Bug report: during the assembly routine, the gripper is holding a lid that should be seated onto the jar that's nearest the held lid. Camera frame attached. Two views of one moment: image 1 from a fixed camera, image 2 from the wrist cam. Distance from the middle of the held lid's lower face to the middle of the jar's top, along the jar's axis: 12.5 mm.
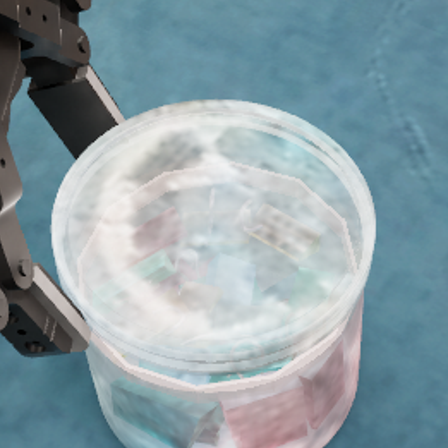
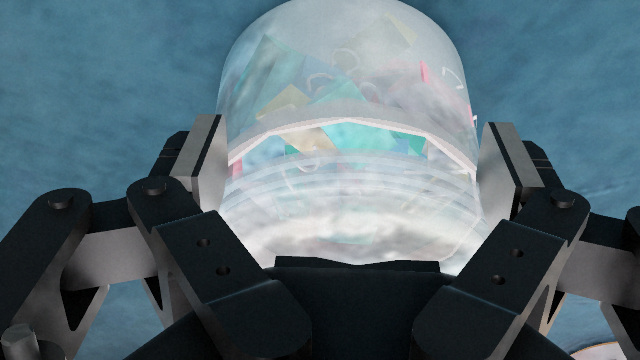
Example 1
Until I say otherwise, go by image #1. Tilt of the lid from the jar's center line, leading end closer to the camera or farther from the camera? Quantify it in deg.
Farther, 1°
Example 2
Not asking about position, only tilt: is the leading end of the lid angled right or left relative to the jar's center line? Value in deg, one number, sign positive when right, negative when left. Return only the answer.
-3
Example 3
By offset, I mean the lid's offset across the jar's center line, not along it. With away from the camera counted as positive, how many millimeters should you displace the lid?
-1.5 mm
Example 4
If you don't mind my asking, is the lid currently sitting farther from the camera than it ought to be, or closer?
farther
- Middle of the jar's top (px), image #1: [216, 268]
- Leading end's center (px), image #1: [212, 241]
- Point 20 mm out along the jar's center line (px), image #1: [212, 230]
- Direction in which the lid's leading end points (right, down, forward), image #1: [0.04, 0.53, 0.85]
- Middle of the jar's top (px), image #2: [343, 216]
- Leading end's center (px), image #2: [348, 246]
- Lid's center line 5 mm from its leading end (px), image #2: [348, 259]
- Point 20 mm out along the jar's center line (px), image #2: [344, 266]
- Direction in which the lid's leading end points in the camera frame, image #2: [0.03, -0.80, 0.60]
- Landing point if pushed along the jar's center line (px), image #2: [347, 216]
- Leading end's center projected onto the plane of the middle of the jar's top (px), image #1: [215, 265]
